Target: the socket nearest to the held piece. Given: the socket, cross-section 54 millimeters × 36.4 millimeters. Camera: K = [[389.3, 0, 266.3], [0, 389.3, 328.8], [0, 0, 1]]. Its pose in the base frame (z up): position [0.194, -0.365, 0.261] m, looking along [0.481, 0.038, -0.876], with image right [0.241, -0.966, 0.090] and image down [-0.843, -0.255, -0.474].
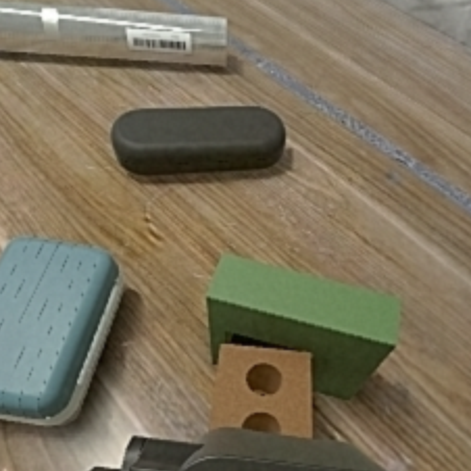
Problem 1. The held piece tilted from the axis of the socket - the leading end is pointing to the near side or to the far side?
Far side

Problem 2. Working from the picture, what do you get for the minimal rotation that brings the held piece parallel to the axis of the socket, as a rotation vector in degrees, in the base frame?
[0, -7, -11]

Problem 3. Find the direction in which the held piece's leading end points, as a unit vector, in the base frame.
[0.98, 0.18, -0.12]

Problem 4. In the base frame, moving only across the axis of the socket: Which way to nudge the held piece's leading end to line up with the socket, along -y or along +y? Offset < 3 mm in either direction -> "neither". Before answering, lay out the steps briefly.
Move right ≈ 0.6 mm, along [0.00, -1.00, -0.03]
Move to the far side ≈ 6.0 mm, along [0.00, 0.03, -1.00]
y: 0.6 × -1.0 + 6.0 × 0.03 = -0.4 mm
Final answer: neither

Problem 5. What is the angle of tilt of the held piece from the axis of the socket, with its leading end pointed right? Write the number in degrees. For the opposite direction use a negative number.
-10

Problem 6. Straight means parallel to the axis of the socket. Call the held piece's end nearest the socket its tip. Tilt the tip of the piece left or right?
Right

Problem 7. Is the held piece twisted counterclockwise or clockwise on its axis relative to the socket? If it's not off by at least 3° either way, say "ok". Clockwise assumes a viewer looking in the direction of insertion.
ok

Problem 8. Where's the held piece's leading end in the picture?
[263, 362]

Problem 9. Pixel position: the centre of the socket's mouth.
[266, 355]

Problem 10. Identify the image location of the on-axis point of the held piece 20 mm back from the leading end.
[261, 392]

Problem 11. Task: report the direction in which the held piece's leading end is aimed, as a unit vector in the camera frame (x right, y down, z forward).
[0.05, -0.81, 0.58]

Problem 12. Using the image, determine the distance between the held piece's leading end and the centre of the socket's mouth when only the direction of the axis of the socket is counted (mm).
8.1

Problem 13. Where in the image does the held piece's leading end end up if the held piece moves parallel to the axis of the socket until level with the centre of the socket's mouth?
[266, 350]
